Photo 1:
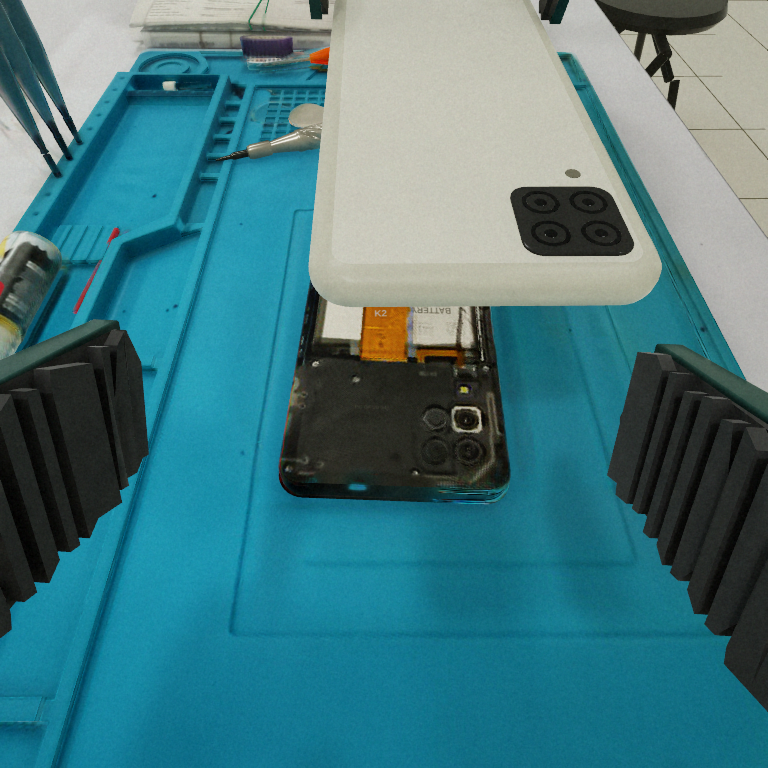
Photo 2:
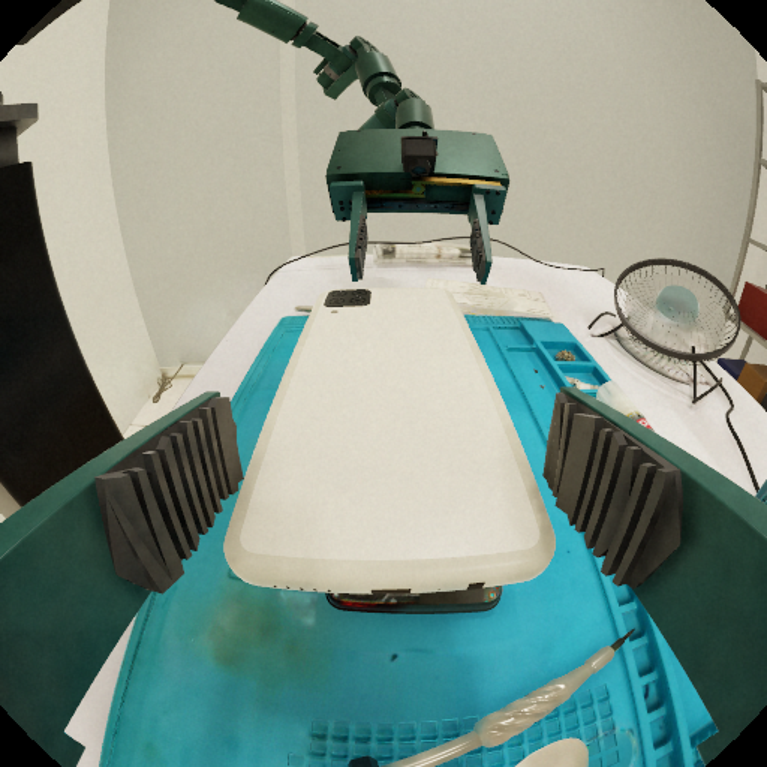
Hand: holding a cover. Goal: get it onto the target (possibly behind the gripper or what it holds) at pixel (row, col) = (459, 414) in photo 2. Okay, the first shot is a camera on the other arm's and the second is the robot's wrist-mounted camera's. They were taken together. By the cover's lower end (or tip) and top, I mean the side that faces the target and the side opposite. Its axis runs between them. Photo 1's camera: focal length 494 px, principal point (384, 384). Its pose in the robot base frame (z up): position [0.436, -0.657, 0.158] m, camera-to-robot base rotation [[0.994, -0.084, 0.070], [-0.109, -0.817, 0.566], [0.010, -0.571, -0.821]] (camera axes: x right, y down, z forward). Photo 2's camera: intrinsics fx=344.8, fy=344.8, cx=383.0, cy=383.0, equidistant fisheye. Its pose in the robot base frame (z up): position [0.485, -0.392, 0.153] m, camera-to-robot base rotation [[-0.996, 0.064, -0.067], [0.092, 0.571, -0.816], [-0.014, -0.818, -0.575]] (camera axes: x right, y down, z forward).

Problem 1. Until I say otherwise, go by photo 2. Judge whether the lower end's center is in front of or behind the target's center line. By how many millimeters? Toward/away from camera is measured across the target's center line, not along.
in front, 17 mm
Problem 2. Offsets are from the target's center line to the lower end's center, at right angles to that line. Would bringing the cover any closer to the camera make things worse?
Yes
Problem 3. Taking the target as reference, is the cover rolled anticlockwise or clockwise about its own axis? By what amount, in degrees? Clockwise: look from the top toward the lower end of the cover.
anticlockwise, 3°
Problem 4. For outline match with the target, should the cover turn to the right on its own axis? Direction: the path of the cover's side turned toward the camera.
no
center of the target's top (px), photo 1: (398, 297)
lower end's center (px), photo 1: (450, 113)
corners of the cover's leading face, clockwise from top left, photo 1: (335, 10), (524, 11), (663, 306), (308, 309)
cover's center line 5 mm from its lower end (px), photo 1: (452, 96)
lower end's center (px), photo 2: (387, 377)
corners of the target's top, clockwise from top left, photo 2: (361, 374), (463, 376), (506, 602), (321, 601)
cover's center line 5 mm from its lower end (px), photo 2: (386, 366)
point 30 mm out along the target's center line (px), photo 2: (417, 418)
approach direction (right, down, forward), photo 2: [0.01, 0.82, 0.57]
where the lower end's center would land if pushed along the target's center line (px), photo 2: (387, 483)
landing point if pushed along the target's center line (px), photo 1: (431, 270)
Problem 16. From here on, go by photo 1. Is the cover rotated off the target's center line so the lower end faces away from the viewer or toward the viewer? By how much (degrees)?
0°
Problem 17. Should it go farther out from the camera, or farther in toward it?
Farther in toward the camera, 18 mm.
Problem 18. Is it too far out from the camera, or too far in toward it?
Too far out from the camera, 18 mm.
